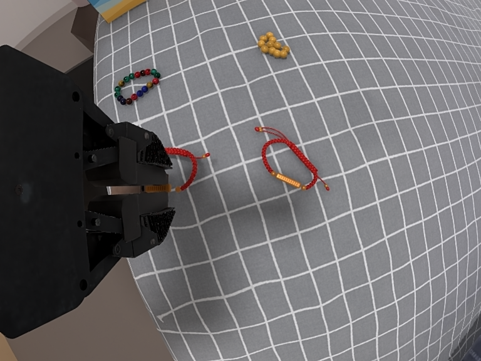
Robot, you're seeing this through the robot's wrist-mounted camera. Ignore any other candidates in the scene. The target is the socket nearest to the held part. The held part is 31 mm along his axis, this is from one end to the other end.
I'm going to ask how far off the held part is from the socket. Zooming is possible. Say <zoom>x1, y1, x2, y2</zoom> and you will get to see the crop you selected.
<zoom>90, 140, 190, 240</zoom>
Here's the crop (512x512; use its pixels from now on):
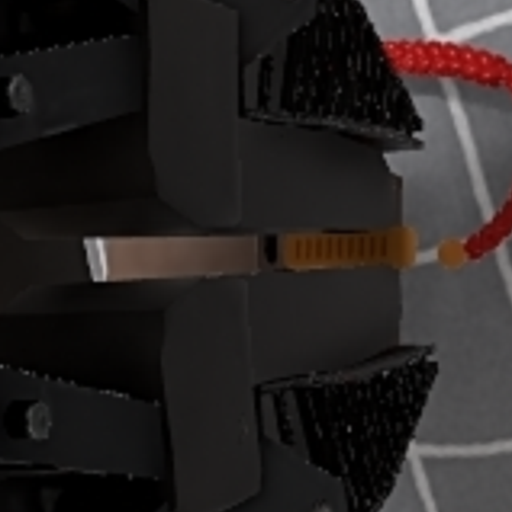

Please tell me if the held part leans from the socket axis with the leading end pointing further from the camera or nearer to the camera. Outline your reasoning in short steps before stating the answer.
If it were straight, the held part would be seen about 64° from end-on
It's seen about 45° from end-on
Its back end leans 64 - 45 = 19° nearer to the camera, so its leading end points further from the camera
=> further

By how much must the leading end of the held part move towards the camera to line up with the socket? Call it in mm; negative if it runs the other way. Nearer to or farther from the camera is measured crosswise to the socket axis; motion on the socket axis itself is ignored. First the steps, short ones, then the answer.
Leading end at (288,250), socket at (271,241)
Gap along the axis ≈ 4.4 mm
Pushed straight in, it lands at (267,250)
Its miss has a component of 4.3 px nearer to the camera
Scale that way ≈ 2.32 px/mm
Offset = 4.3 / 2.32 = 1.9 mm
=> -1.9
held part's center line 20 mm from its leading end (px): (367,248)
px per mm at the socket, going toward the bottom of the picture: 5.3
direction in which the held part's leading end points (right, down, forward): [-0.93, 0.04, 0.36]
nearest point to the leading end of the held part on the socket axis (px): (292,241)
